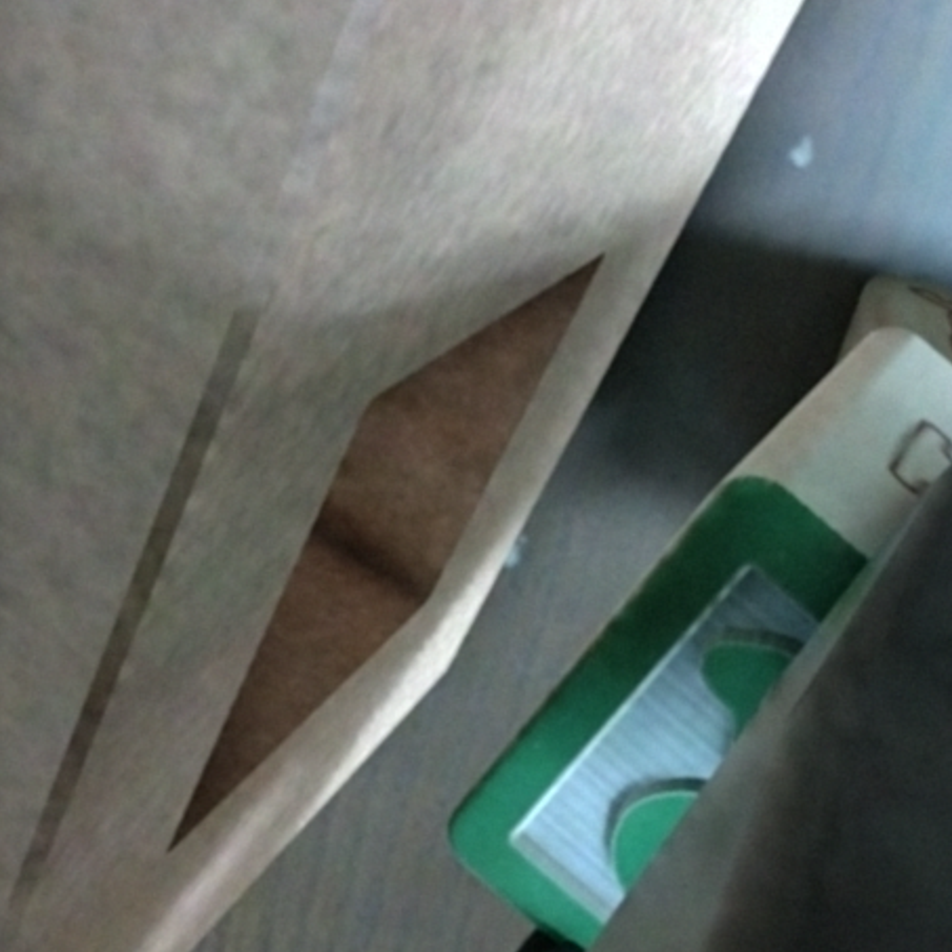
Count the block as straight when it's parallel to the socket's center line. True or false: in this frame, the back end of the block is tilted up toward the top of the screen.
False
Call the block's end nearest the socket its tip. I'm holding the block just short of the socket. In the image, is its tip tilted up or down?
Up
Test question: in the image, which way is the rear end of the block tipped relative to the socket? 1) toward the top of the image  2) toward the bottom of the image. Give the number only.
2
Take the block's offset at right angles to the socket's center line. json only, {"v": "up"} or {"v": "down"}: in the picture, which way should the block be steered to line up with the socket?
{"v": "down"}
